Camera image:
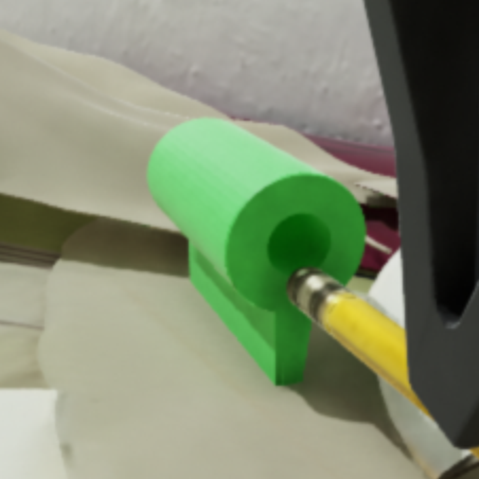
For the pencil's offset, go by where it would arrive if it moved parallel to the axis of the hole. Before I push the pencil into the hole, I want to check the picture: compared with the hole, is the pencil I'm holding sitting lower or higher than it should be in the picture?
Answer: lower
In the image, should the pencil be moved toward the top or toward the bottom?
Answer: Top
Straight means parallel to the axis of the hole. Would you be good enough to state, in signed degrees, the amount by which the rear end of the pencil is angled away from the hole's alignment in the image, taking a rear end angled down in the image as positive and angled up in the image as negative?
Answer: -2°
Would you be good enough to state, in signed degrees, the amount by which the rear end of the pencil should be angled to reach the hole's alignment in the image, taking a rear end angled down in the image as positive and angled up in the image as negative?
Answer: +2°
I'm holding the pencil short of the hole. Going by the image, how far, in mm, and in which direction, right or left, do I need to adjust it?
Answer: 0.7 mm, right
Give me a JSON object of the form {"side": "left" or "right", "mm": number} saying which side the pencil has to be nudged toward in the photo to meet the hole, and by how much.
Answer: {"side": "right", "mm": 0.7}
